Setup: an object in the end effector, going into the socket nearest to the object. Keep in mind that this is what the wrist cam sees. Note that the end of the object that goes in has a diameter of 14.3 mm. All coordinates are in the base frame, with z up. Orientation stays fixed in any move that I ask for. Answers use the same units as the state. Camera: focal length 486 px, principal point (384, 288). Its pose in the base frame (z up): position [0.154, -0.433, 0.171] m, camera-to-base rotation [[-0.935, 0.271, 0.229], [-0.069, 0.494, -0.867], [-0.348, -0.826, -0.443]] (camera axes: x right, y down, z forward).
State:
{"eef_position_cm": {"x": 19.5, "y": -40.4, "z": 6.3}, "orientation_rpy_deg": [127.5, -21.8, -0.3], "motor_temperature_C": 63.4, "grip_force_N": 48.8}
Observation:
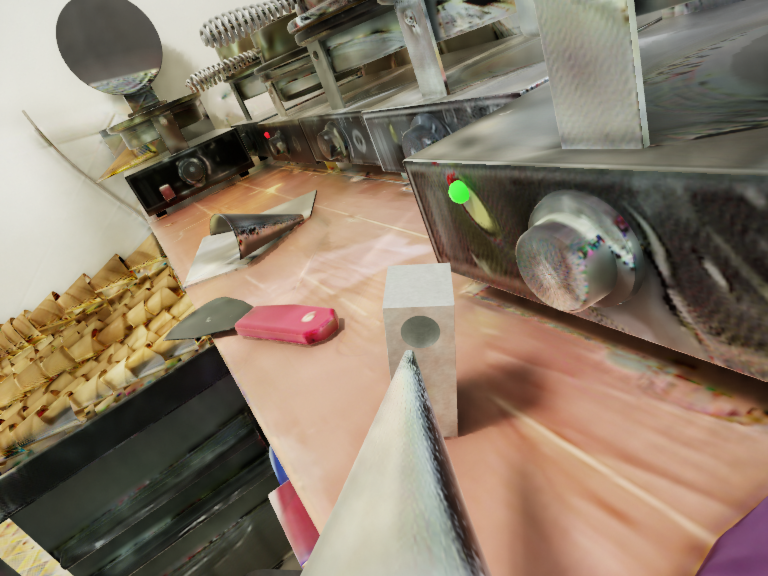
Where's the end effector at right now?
{"x": 19.5, "y": -40.4, "z": 6.3}
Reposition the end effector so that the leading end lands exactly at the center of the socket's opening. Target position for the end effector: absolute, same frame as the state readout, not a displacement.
{"x": 19.3, "y": -42.3, "z": 5.7}
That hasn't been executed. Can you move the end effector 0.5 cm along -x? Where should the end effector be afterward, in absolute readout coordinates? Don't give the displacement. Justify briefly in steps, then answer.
Now at {"x": 19.5, "y": -40.4, "z": 6.3}
Move by {"x": -0.5, "y": 0.0, "z": 0.0}
x: 19.5 - 0.5 = 19.0
y: -40.4 + 0.0 = -40.4
z: 6.3 + 0.0 = 6.3
=> {"x": 19.0, "y": -40.4, "z": 6.3}
